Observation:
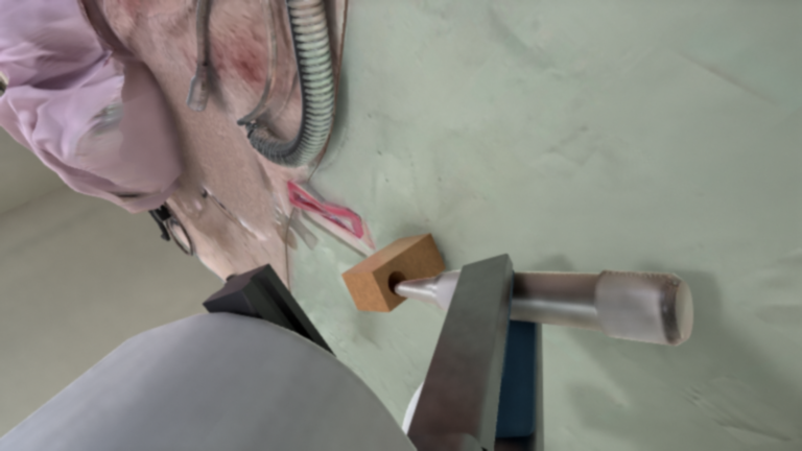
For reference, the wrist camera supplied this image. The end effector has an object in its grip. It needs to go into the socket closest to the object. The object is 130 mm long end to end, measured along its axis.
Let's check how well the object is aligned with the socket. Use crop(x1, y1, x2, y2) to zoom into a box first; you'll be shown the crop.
crop(370, 220, 480, 330)
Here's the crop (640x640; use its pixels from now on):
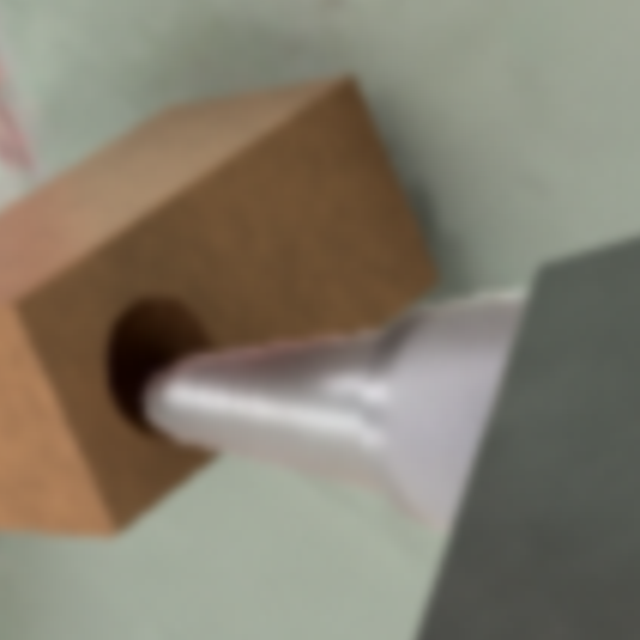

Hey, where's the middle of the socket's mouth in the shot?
[161, 366]

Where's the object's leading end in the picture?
[164, 399]

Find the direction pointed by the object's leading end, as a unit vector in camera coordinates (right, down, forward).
[-0.63, 0.08, 0.77]

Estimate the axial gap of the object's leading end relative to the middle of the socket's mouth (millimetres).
1.2 mm

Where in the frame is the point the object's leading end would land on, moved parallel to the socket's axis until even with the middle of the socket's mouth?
[156, 399]

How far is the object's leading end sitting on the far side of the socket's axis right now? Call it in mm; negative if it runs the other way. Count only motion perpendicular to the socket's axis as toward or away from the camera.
-0.6

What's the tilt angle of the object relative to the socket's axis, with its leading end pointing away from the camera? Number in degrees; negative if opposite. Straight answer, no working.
-1

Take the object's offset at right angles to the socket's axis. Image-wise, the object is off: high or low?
Low

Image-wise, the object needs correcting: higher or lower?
Higher

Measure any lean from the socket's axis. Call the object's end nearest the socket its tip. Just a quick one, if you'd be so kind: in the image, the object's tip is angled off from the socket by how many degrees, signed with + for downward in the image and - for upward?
-3°

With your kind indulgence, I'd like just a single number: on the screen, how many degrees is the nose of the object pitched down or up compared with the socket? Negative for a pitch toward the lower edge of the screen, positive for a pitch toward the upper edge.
+3°

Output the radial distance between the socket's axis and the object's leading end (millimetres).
3.1 mm
